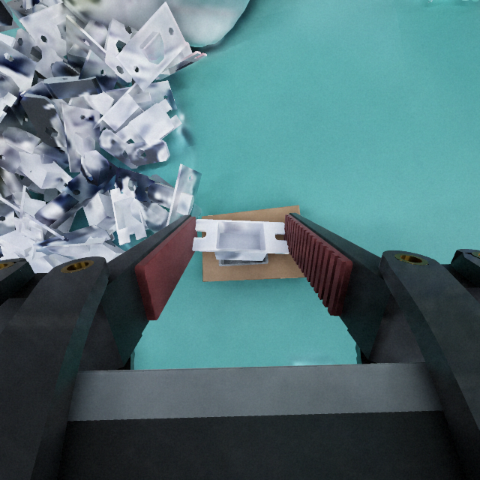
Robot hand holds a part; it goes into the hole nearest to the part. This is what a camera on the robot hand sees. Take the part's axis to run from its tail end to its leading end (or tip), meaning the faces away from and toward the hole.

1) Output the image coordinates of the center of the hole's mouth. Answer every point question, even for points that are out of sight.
[242, 247]
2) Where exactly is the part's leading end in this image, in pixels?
[239, 246]
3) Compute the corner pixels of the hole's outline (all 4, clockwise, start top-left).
[220, 233], [263, 229], [265, 261], [221, 264]
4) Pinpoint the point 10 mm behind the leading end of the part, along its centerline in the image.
[240, 239]
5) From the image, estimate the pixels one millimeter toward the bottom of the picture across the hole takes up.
1.3
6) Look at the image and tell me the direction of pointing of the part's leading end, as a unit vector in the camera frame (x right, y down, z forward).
[-0.07, 0.55, 0.84]
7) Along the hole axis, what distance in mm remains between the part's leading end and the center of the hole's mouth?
Can't tell exactly from nearly end-on: probably 1 to 15 mm. A look from the side would help.
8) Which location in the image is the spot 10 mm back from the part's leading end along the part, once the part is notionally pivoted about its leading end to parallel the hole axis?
[236, 244]
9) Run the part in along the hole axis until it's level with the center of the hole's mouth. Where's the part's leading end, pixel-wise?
[242, 247]
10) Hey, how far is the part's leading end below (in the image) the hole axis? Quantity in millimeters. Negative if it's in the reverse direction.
0.6
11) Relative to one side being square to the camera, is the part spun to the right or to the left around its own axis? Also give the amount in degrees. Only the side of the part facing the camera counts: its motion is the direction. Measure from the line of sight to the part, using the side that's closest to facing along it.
right, 6 degrees
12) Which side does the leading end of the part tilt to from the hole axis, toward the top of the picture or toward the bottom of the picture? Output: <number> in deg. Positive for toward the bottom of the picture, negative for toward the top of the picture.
24
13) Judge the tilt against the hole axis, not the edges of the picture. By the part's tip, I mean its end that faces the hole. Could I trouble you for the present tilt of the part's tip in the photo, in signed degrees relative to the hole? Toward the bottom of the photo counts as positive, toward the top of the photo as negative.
+24°
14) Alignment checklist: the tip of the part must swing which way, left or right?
right
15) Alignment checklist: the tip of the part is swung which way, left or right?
left
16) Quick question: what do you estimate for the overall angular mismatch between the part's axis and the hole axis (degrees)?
29 degrees
